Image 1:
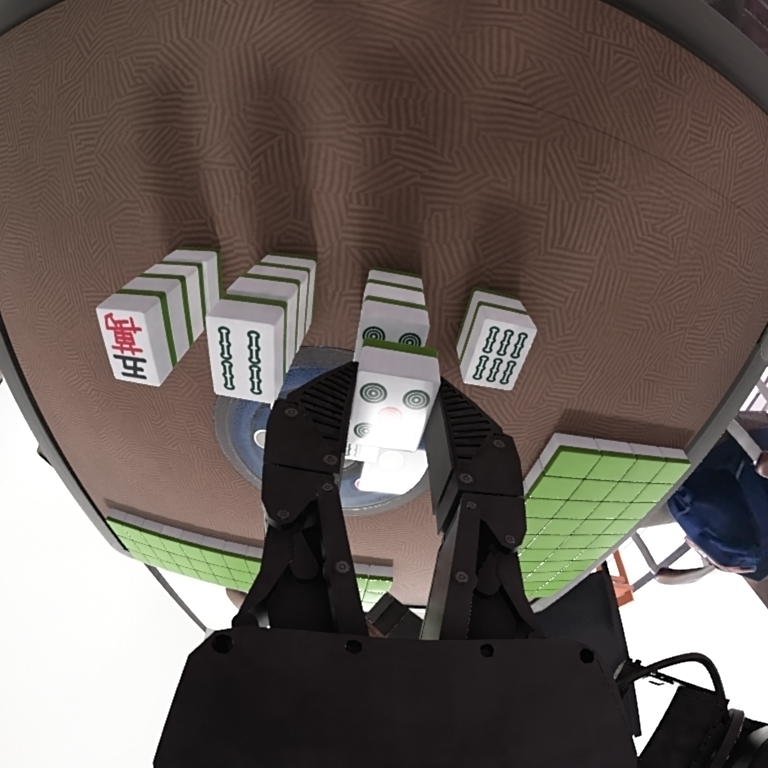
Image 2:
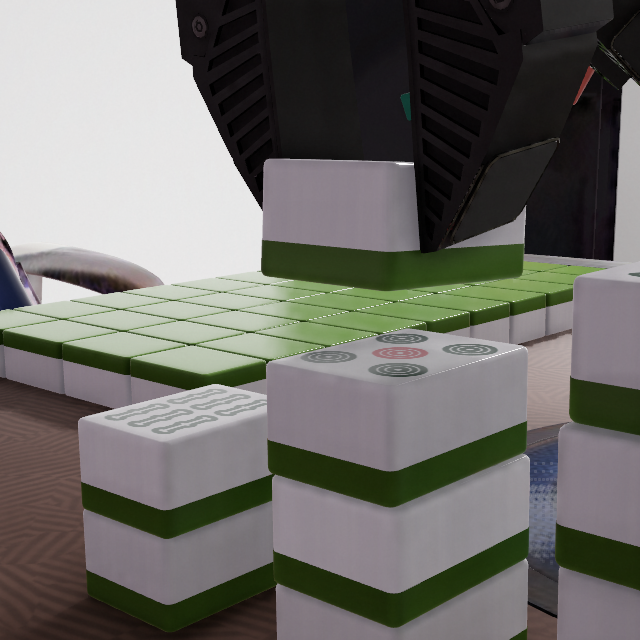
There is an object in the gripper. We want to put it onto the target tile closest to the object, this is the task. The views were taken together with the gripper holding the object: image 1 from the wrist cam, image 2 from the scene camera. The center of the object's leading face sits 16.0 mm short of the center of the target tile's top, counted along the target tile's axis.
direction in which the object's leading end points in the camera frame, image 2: [-0.03, 0.99, 0.14]
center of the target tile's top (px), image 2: x=400, y=352
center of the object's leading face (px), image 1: x=392, y=381
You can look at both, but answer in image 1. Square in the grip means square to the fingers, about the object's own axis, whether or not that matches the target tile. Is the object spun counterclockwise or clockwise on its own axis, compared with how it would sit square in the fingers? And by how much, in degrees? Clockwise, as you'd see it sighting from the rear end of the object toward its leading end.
counterclockwise, 0.7°
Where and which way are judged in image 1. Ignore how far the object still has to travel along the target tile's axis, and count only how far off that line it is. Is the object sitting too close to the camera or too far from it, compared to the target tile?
Too far
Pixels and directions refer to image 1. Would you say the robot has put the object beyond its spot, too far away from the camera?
Yes
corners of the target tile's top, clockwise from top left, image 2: x=260, y=361, x=406, y=326, x=533, y=345, x=391, y=387
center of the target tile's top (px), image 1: x=387, y=359
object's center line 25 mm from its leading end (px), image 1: x=390, y=416
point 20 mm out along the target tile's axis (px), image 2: x=399, y=261
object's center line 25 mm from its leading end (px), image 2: x=399, y=162
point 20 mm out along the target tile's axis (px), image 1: x=386, y=381
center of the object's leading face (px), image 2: x=394, y=277
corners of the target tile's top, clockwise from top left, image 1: x=361, y=313, x=430, y=325, x=410, y=399, x=349, y=389
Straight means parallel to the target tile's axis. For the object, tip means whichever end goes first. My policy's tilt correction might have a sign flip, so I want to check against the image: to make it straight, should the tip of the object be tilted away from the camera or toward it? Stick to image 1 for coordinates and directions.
The tip should be tilted away from the camera.
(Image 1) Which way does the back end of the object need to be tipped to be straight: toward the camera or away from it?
The back end needs to be tipped toward the camera.
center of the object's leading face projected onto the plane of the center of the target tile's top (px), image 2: x=395, y=349
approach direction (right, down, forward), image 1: [0.04, -0.60, 0.80]
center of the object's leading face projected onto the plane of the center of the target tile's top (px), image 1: x=392, y=363
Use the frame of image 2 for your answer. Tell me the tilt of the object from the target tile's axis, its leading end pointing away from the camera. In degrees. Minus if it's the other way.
-2.6
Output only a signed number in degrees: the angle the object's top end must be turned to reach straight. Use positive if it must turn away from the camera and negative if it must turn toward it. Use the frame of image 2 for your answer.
-2.6
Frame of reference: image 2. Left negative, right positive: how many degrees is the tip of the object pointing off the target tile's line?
-2.4°
